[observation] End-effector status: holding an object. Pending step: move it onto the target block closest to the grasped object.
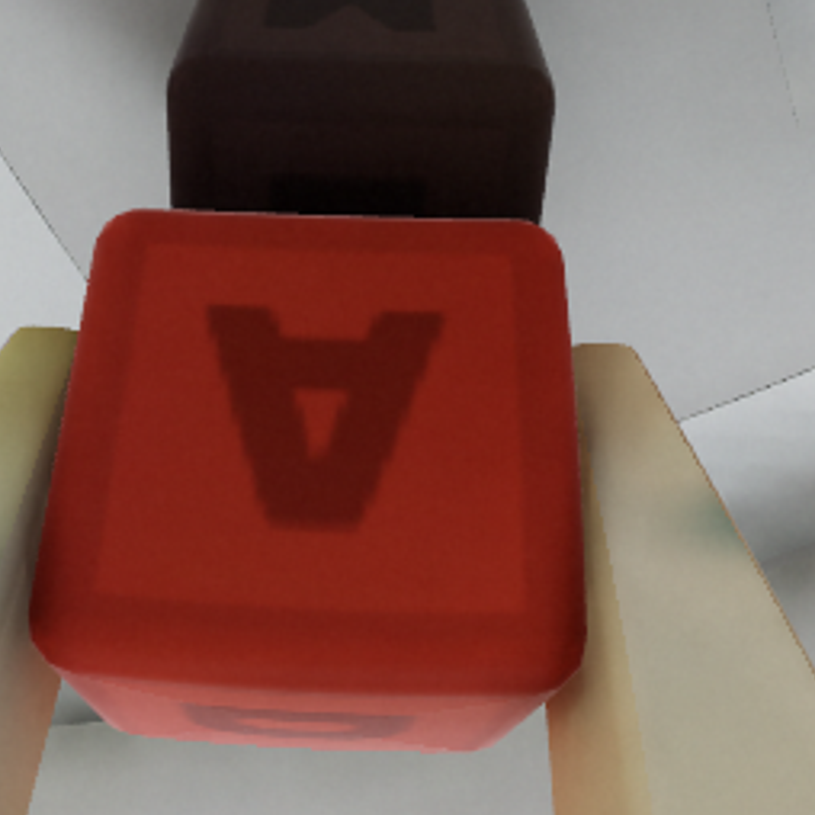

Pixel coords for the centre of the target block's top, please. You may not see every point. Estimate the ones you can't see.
[354, 248]

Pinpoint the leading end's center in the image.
[327, 313]

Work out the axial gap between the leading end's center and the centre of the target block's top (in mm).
9.0 mm

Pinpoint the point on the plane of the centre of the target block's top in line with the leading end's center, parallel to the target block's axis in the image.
[331, 253]

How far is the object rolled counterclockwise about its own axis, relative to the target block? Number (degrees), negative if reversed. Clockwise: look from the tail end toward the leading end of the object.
0

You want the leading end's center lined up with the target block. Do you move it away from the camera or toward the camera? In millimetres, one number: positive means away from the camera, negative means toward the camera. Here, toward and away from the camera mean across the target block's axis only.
-0.6

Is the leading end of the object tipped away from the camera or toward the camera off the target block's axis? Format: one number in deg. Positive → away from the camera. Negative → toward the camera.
-24

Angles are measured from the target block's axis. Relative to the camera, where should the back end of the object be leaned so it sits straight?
Toward the camera
